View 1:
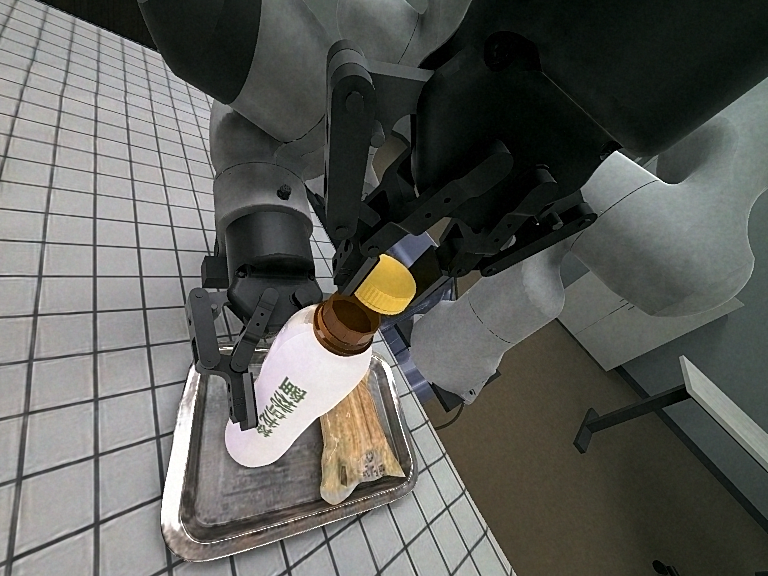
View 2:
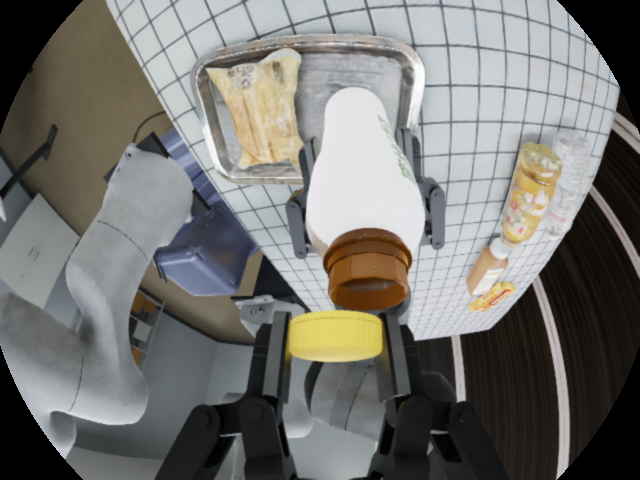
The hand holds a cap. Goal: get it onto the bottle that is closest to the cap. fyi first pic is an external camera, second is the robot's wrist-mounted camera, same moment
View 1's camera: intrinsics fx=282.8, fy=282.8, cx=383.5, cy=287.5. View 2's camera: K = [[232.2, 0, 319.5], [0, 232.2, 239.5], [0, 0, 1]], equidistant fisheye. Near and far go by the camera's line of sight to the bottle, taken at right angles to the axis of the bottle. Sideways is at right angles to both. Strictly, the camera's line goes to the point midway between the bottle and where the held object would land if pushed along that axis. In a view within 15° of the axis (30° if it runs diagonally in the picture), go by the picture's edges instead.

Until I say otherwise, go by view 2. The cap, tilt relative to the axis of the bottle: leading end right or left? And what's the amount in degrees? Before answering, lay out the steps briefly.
Leading end at [335, 325]
10 mm back along its center line: [335, 347]
If it were straight, that would be at [334, 347]
The difference has a component of 1.3 px right
At about 2.38 px/mm, that's 1.3 / 2.38 = 0.5 mm
Its tail end leans asin(0.5 / 10) = 3° that way, so its leading end points left
Final answer: 3° left
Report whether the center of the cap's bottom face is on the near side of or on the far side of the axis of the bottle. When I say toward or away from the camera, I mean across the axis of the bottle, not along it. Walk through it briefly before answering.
View 2: leading end at [335, 325], bottle at [368, 296]
View 1: leading end at [378, 289], bottle at [356, 310]
Let g be the gap along the axis, d the offset away from view 2's camera, and s the offset to the right in view 2
s ≈ -13.8 mm
In view 2 it looks 12.7 mm out along the axis: 0.9 g + 0.43 d + 0.03 s = 12.7
In view 1 it looks 2.5 mm across the axis (right is positive): -0.72 d - 0.7 s = 2.5
Solving: g = 9.8 mm, d = 9.9 mm
Final answer: far side
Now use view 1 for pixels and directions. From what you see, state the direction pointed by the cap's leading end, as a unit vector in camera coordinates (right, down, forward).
[-0.47, 0.66, 0.59]
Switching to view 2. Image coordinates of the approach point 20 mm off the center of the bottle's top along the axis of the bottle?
[369, 342]
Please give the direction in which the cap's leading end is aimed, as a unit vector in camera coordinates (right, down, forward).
[0.03, -0.79, 0.61]
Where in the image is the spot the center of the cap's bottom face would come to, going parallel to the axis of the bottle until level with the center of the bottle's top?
[336, 305]
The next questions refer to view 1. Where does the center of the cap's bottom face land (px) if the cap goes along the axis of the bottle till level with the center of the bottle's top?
[370, 299]
